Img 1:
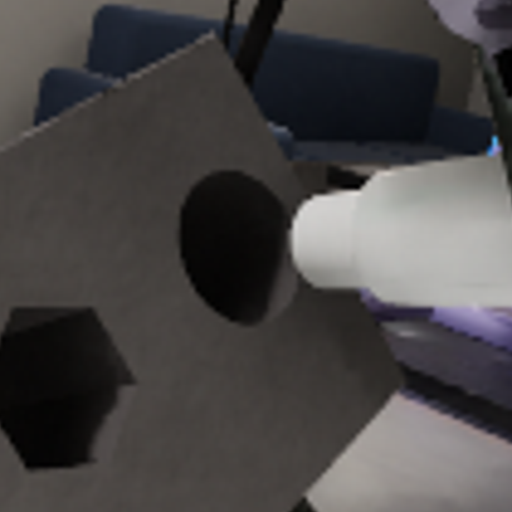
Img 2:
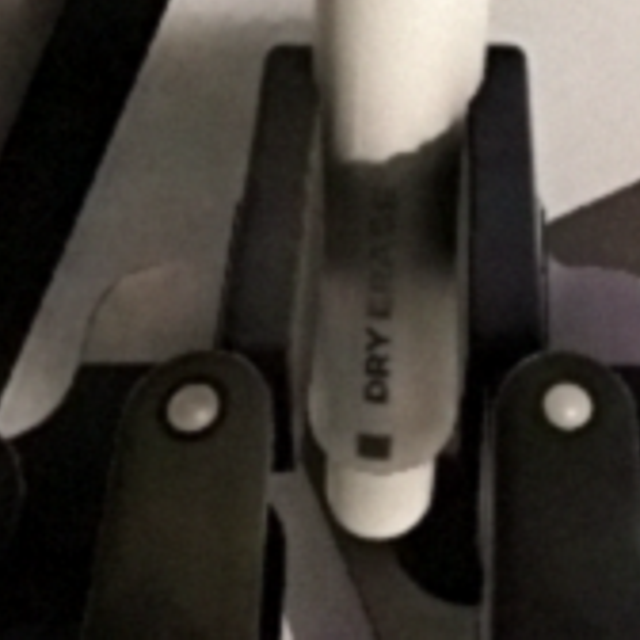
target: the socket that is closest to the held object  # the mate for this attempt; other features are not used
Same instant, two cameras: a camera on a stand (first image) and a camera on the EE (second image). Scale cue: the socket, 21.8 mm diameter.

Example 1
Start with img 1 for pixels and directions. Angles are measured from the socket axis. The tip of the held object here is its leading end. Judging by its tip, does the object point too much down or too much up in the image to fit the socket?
up
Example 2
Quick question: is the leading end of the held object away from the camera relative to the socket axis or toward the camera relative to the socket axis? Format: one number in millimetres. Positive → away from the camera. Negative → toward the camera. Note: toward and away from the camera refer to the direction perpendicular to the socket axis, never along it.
11.4
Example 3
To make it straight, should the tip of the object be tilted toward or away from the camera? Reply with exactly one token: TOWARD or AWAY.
TOWARD
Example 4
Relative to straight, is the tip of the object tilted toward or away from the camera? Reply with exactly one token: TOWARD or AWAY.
AWAY
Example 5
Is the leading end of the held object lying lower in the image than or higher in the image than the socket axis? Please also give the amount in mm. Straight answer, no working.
2.9 mm lower
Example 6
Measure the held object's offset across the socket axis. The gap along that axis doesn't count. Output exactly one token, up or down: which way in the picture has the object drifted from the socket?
down
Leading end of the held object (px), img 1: [320, 242]
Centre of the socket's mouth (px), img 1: [241, 246]
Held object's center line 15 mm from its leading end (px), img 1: [401, 236]
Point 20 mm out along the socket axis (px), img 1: [346, 210]
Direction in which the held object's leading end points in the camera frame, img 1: [-0.63, 0.09, 0.77]
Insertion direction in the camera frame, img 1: [-0.62, 0.27, 0.74]
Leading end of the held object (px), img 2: [379, 493]
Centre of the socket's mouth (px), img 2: [470, 512]
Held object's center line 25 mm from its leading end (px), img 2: [386, 342]
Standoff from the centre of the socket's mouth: 3.7 mm
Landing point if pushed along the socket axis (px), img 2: [379, 509]
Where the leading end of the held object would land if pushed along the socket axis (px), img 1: [302, 248]
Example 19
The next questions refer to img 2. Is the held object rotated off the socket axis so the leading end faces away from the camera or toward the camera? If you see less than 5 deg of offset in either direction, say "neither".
Toward
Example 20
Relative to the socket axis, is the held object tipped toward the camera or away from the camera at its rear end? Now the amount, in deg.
10 deg away
